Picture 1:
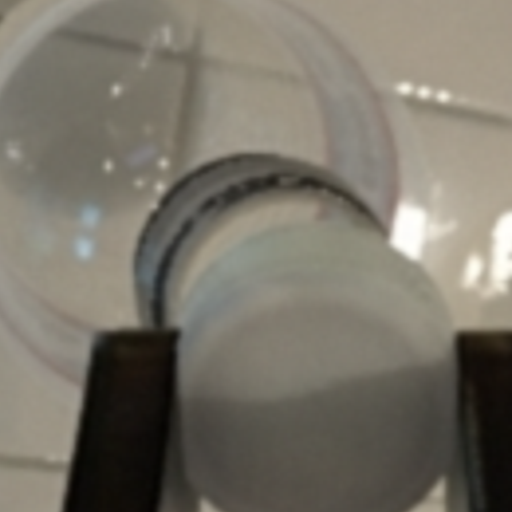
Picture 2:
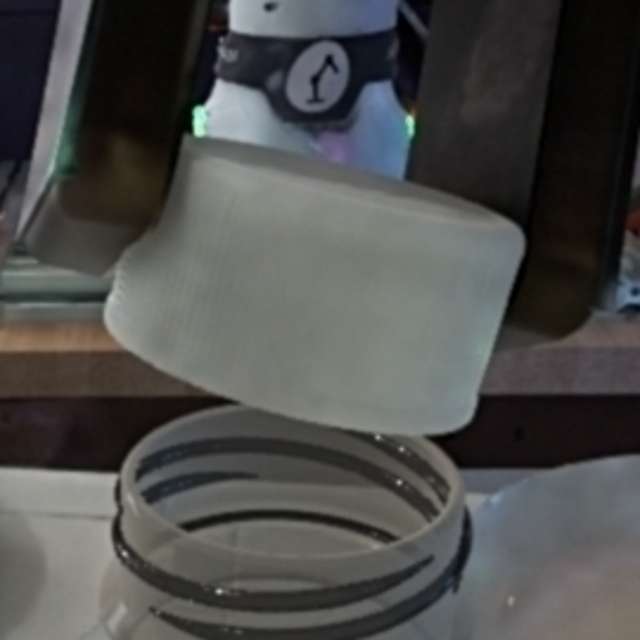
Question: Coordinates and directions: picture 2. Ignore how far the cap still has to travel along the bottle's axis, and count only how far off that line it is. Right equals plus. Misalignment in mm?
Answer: -0.7 mm
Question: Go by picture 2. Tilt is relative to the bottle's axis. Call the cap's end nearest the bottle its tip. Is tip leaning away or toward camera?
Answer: toward
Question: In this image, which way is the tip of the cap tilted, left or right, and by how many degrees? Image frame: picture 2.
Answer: Left, 13 degrees
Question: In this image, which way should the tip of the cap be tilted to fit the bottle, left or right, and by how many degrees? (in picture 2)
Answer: Right, 13 degrees
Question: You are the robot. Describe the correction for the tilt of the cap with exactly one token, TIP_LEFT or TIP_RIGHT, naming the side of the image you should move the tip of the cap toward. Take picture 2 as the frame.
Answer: TIP_RIGHT
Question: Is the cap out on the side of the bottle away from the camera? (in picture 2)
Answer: Yes
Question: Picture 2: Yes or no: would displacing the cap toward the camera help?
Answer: Yes
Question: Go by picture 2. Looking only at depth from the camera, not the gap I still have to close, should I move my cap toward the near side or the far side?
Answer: Toward the near side.
